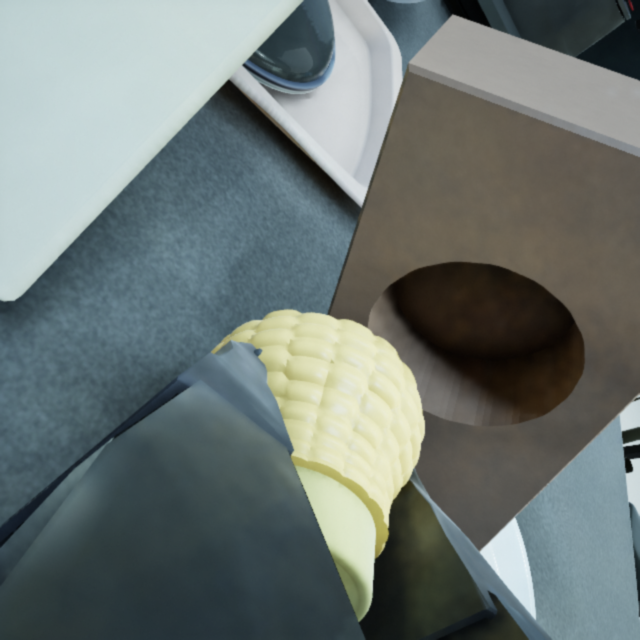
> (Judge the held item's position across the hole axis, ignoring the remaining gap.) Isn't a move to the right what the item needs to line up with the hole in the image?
Yes
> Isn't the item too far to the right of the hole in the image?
No
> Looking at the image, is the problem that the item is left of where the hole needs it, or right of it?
It's left of it.
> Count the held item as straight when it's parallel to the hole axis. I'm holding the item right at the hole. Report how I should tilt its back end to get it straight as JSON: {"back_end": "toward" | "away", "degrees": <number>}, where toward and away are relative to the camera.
{"back_end": "away", "degrees": 7.2}
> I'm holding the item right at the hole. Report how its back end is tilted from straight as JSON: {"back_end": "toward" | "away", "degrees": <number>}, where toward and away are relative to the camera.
{"back_end": "toward", "degrees": 7.2}
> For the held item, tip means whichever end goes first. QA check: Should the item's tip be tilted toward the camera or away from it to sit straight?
The tip should be tilted 7.2° toward the camera.
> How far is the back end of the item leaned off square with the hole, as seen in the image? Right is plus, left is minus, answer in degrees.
11.6°
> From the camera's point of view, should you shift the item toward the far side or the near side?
The near side
